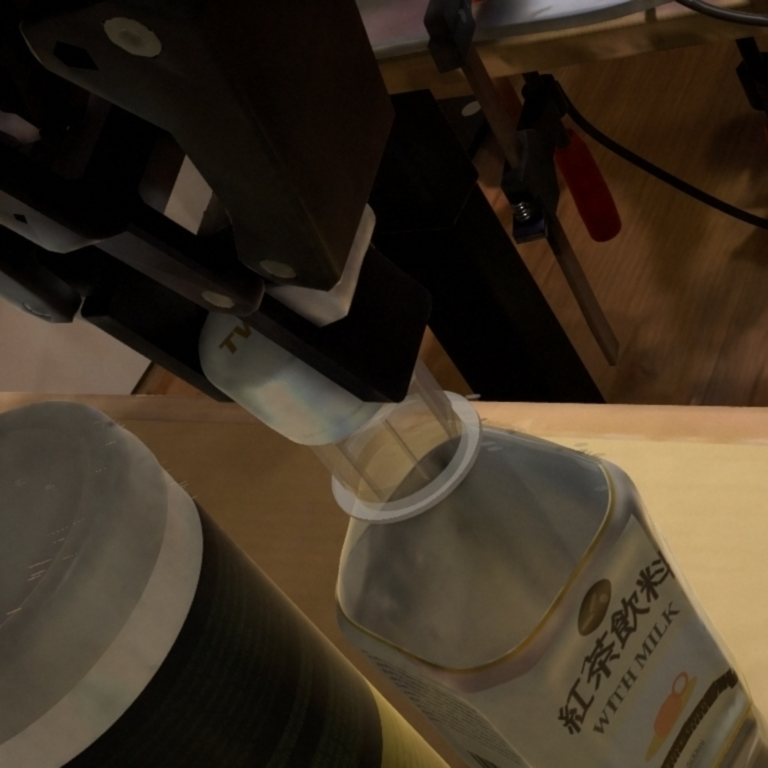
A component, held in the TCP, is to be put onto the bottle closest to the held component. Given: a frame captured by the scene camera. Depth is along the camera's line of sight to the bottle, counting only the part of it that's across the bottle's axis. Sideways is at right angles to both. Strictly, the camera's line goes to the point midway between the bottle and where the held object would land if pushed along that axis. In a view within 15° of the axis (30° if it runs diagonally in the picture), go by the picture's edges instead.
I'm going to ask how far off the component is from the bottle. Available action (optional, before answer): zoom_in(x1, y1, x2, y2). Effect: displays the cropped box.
zoom_in(230, 230, 480, 480)
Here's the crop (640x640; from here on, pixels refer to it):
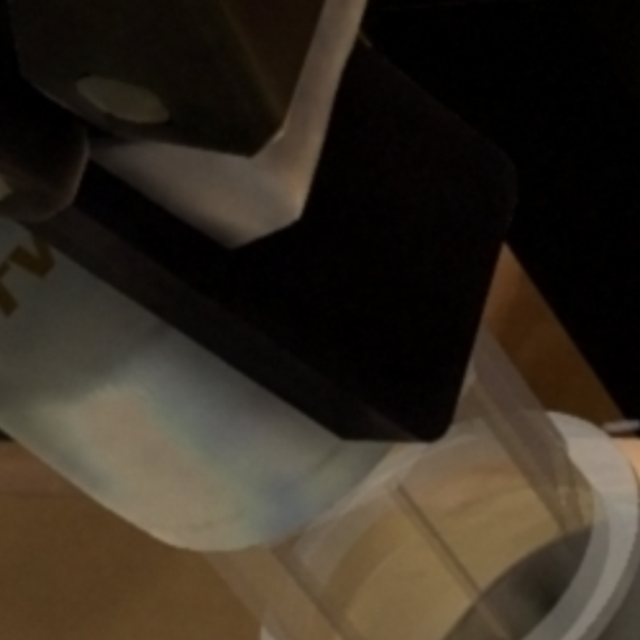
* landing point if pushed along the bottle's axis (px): (317, 405)
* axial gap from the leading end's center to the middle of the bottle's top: 6.3 mm
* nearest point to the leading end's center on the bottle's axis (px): (275, 346)
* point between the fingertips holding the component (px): (245, 318)
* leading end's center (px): (274, 348)
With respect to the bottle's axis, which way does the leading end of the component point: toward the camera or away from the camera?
away
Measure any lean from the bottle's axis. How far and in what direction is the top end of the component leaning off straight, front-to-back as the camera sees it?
7.9° toward the camera
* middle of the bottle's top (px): (317, 403)
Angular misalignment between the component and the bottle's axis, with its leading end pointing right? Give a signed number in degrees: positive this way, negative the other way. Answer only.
12.5
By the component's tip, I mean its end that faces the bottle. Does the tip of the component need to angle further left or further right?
Further left
